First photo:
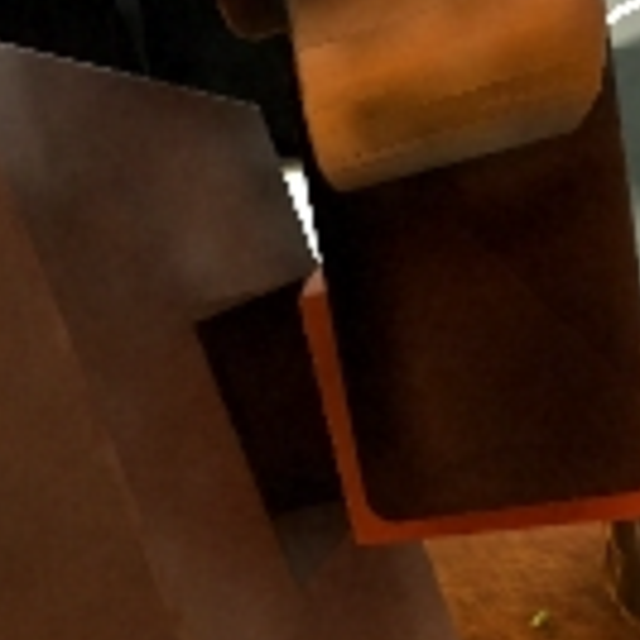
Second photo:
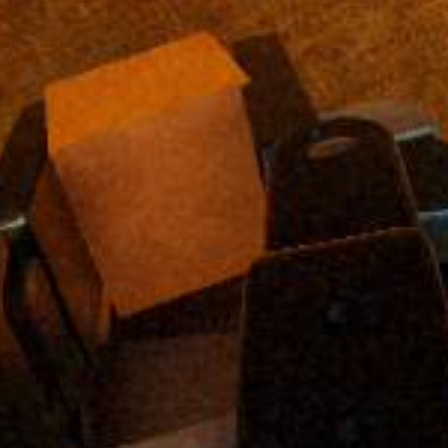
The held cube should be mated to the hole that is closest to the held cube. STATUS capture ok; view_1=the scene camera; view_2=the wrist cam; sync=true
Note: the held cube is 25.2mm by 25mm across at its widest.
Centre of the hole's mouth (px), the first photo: (300,413)
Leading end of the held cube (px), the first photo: (340,383)
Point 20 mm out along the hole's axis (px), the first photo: (480,357)
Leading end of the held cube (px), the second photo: (191,242)
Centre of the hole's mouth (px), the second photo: (191,263)
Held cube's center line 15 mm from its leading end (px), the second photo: (159,150)
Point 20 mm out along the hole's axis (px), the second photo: (180,153)
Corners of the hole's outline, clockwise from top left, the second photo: (98,210), (275,195), (303,325), (90,343)
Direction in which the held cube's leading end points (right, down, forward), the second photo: [0.25, 0.85, 0.47]
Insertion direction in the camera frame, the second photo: [0.02, 0.79, 0.61]
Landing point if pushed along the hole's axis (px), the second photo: (193,271)
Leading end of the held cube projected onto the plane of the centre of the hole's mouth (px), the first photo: (293,398)

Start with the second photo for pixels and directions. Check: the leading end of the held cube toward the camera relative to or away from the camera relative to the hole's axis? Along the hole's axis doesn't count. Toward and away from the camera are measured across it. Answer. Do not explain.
Toward

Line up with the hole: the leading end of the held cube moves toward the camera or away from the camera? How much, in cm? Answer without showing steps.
0.2 cm away

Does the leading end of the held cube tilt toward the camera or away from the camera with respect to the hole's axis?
Toward

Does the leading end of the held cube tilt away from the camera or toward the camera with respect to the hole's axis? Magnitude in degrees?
10.1° toward

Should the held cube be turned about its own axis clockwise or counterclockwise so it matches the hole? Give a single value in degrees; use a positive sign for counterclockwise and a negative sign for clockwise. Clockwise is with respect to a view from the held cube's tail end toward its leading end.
-10.1

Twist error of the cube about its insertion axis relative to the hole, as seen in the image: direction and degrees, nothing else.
counterclockwise 10.1°

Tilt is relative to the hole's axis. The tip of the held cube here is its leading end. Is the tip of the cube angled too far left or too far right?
Too far right

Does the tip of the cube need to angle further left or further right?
Further left

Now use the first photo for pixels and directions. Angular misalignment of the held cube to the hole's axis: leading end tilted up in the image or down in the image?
Up
